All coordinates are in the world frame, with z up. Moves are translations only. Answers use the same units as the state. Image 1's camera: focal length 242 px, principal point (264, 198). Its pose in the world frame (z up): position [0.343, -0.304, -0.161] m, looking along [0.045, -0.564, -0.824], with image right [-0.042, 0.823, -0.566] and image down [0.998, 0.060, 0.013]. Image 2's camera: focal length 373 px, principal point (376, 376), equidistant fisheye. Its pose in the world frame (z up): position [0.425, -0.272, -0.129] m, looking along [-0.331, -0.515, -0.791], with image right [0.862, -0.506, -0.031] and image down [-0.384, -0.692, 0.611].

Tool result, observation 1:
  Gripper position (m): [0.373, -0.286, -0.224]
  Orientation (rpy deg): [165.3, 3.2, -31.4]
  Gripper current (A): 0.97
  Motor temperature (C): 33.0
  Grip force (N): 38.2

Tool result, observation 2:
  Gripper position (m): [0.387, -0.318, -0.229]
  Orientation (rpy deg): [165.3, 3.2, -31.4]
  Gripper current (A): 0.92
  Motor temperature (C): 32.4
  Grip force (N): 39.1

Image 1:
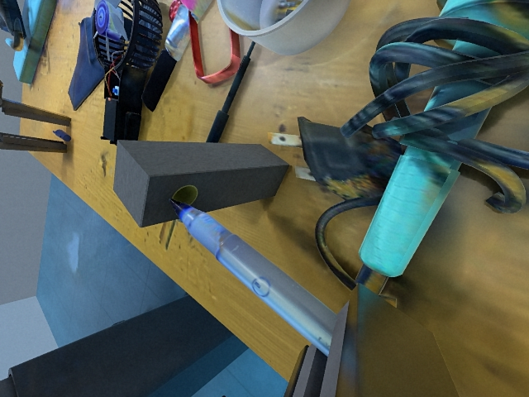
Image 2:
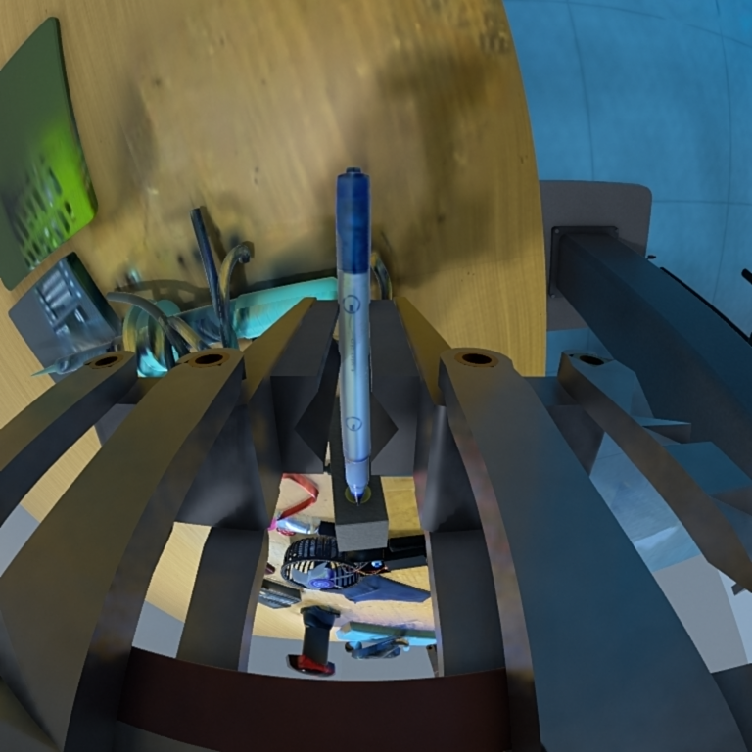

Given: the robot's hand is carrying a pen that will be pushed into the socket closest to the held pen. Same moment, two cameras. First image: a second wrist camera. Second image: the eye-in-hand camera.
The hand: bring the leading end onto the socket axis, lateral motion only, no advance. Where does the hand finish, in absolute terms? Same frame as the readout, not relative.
[0.386, -0.318, -0.236]
